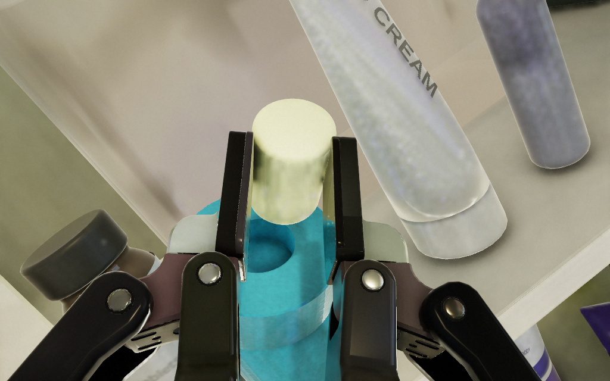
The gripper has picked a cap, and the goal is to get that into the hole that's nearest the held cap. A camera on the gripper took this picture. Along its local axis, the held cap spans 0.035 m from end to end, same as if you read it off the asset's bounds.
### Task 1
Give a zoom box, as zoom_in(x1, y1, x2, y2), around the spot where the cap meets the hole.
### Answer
zoom_in(170, 30, 480, 340)
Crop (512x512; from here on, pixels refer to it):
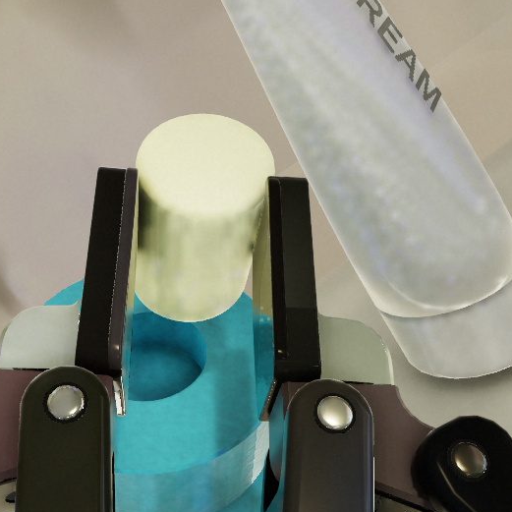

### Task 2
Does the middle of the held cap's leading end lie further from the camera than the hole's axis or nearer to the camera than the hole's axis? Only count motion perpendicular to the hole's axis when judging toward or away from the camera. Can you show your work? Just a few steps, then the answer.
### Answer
Leading end at [188, 274], hole at [148, 354]
Gap along the axis ≈ 26.8 mm
Pushed straight in, it lands at [188, 357]
Its miss has a component of 4.3 px nearer to the camera
Scale that way ≈ 3.23 px/mm
Offset = 4.3 / 3.23 = 1.3 mm
Answer: Nearer

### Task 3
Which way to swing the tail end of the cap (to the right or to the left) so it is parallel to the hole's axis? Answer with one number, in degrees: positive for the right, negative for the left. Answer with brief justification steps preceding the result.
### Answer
Leading end at [188, 274]
30 mm back along its center line: [199, 179]
If it were straight, that would be at [188, 156]
The difference has a component of 9.8 px to the right
At about 5.46 px/mm, that's 9.8 / 5.46 = 1.8 mm
Its tail end leans asin(1.8 / 30) = 3° that way, so its leading end points to the left
Answer: -3

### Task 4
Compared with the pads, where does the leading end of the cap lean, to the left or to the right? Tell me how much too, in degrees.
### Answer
1 degree left

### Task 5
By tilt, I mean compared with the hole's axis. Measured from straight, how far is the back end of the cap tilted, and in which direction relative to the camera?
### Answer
12°, toward the camera

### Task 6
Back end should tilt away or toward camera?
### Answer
away

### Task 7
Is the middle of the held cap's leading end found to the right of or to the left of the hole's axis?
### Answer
Right

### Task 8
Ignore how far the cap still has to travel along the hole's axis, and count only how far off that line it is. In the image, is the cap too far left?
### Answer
No
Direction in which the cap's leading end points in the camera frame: [-0.11, 0.58, 0.81]
